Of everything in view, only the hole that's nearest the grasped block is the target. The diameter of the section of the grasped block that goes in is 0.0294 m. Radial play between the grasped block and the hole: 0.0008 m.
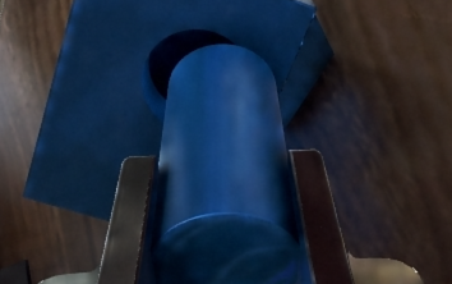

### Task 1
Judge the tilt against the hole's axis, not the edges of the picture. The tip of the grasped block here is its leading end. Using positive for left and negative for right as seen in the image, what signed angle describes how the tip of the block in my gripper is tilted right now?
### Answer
2°
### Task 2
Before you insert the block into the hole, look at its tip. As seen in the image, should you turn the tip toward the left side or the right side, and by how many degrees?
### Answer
The right side, 2 degrees
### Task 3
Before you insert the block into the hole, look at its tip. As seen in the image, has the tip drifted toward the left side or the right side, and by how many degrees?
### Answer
The left side, 2 degrees
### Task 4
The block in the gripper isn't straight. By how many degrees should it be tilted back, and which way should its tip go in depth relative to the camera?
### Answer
14°, tip away from the camera
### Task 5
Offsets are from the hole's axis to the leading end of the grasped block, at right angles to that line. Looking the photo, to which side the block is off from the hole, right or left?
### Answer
Right
